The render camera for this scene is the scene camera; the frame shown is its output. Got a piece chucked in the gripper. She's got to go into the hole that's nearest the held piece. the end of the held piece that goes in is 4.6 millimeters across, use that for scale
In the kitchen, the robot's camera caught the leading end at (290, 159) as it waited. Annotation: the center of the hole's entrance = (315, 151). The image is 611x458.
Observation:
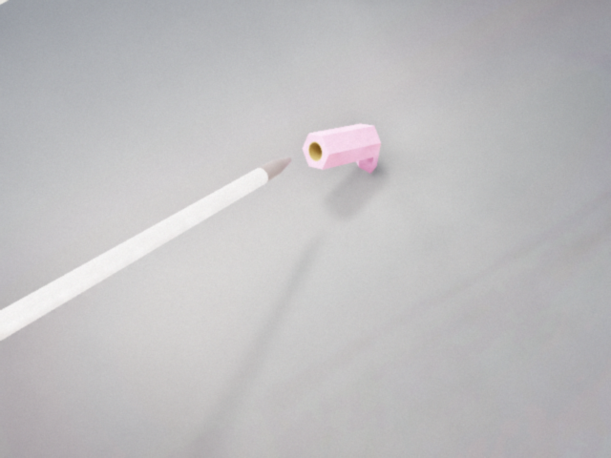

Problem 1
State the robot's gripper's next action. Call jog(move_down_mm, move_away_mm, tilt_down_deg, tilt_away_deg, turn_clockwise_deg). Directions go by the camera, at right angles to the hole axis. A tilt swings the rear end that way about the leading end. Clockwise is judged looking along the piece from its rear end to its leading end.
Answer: jog(-0.6, 1.6, -11, 9, 0)

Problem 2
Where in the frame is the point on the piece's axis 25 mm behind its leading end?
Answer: (233, 191)

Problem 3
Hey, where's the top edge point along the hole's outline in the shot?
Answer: (313, 142)

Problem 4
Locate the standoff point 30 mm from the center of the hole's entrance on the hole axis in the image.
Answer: (233, 169)

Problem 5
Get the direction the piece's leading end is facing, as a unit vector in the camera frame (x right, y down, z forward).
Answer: [0.56, -0.42, 0.72]

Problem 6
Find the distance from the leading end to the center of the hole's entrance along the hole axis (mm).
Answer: 12 mm

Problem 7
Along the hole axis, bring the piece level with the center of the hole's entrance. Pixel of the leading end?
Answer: (319, 152)

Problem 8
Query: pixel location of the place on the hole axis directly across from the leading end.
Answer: (286, 157)
